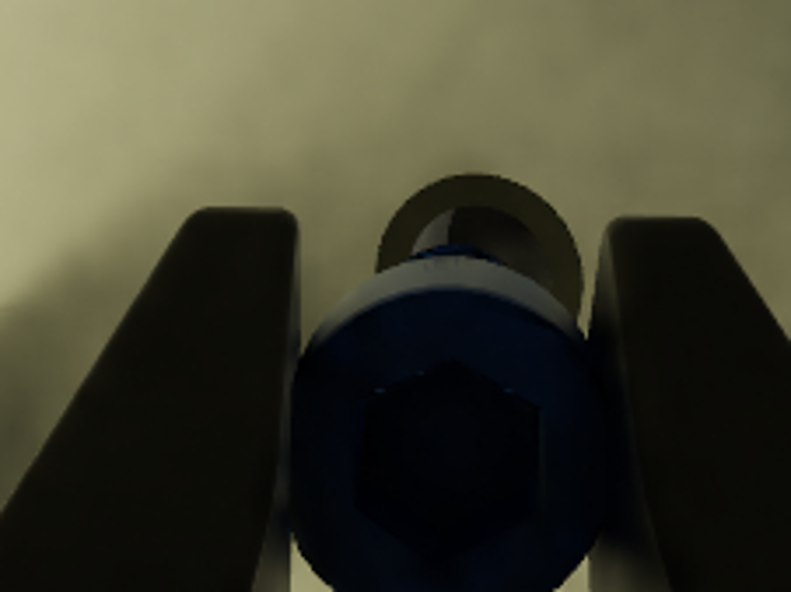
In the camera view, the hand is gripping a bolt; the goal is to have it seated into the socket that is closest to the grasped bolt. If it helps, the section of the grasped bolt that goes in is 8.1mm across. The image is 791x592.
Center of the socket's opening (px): (478,280)
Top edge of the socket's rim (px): (478,205)
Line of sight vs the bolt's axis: 10 deg
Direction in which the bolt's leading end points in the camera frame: [-0.05, 0.04, 1.00]
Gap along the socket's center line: 16 mm
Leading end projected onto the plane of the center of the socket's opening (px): (517,256)
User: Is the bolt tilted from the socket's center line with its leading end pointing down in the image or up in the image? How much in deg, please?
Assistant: 4 deg down
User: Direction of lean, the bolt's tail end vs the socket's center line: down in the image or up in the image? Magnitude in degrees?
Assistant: 4 deg up
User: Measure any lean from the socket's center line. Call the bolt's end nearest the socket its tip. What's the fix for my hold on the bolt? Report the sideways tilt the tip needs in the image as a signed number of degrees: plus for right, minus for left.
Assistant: 14°
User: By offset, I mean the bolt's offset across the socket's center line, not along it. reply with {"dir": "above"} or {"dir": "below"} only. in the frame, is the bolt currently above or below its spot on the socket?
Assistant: {"dir": "above"}
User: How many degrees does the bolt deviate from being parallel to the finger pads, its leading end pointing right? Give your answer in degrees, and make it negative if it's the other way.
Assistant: +3
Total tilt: 14 deg
